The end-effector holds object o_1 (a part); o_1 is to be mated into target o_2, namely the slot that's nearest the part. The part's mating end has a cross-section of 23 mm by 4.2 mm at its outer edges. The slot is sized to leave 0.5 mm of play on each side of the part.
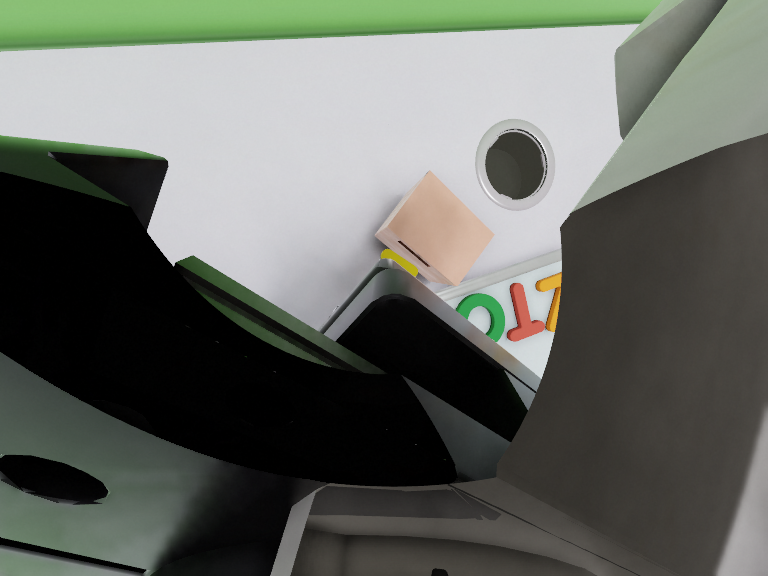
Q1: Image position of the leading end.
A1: [403, 258]
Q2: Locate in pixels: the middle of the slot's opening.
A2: [414, 254]
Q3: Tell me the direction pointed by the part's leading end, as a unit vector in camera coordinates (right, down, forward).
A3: [0.52, -0.82, 0.23]
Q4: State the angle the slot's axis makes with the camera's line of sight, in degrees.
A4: 75.6
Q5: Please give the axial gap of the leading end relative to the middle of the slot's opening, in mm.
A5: 7
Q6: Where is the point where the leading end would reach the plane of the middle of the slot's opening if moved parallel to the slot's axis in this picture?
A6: [410, 248]
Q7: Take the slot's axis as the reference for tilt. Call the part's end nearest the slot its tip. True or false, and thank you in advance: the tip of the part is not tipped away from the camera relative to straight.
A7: False
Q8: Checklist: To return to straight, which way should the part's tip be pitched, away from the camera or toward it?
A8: The tip should be pitched 10.6° toward the camera.
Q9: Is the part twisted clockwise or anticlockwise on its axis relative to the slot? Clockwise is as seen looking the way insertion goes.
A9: Anticlockwise
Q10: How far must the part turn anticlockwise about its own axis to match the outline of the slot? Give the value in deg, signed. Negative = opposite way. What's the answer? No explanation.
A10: -7.1
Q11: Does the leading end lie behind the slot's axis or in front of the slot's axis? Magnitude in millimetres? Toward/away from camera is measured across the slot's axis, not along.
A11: Hard to tell from this view: somewhere between 14 mm in front and 4 mm in front. I'd look again from closer, or from another side.
